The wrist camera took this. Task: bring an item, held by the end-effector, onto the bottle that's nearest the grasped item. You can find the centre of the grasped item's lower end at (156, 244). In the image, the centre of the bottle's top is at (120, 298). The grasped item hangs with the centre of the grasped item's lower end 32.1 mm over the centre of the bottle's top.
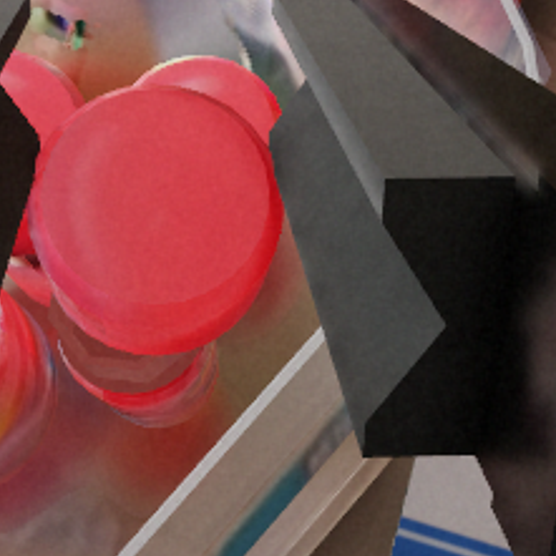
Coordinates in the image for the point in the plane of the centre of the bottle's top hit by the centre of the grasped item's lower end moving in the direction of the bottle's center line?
(170, 293)
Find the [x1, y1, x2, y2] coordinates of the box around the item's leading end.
[43, 139, 268, 354]
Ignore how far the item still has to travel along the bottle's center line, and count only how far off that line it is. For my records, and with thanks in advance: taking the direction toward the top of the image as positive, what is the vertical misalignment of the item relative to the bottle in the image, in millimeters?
+1 mm
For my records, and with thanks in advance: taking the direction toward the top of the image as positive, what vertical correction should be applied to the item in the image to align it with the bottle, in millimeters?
-1 mm
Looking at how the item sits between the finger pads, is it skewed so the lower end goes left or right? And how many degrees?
0 degrees
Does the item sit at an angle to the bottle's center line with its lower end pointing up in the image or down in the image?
down
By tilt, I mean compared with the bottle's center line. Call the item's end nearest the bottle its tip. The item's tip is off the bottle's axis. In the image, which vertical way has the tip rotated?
Down
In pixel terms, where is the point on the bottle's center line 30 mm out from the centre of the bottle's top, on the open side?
(96, 254)
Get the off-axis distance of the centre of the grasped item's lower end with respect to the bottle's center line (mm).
8
